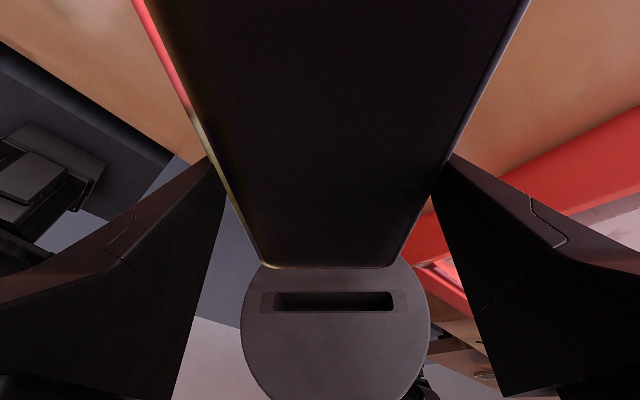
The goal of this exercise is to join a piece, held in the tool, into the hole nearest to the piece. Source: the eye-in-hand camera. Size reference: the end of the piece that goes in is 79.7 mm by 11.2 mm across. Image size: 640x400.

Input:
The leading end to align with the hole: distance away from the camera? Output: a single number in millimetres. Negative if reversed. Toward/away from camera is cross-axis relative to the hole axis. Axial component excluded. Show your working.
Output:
Leading end at (327, 262), hole at (331, 301)
Gap along the axis ≈ 31.4 mm
Pushed straight in, it lands at (331, 285)
Its miss has a component of 15.9 px farther from the camera
Scale that way ≈ 1.39 px/mm
Offset = 15.9 / 1.39 = 11.4 mm
So: -11.4

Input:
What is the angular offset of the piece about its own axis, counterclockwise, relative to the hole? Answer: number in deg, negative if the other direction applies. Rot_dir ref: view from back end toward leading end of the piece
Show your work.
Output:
Across its leading end, its midline runs from (274, 262) to (381, 262)
Matched to the hole, that would run from (274, 261) to (381, 263)
So it's rolled about 1° counterclockwise
So: 1

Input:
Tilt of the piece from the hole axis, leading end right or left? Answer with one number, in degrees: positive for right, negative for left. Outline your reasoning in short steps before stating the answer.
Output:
Leading end at (327, 262)
50 mm back along its center line: (327, 217)
If it were straight, that would be at (318, 208)
The difference has a component of 7.6 px right
At about 2.1 px/mm, that's 7.6 / 2.1 = 3.6 mm
Its back end leans asin(3.6 / 50) = 4° that way, so its leading end points left
So: -4

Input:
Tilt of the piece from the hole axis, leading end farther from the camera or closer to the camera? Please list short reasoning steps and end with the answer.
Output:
Leading end at (327, 262)
50 mm back along its center line: (327, 217)
If it were straight, that would be at (318, 208)
The difference has a component of 10.0 px closer to the camera
At about 1.57 px/mm, that's 10.0 / 1.57 = 6.4 mm
Its back end leans asin(6.4 / 50) = 7° that way, so its leading end points farther from the camera
So: Farther
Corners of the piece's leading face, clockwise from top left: (275, 254), (380, 254), (382, 270), (273, 270)
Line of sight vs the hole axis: 23 degrees
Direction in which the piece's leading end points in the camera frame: [0.02, 0.61, 0.79]
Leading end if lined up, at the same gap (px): (327, 279)
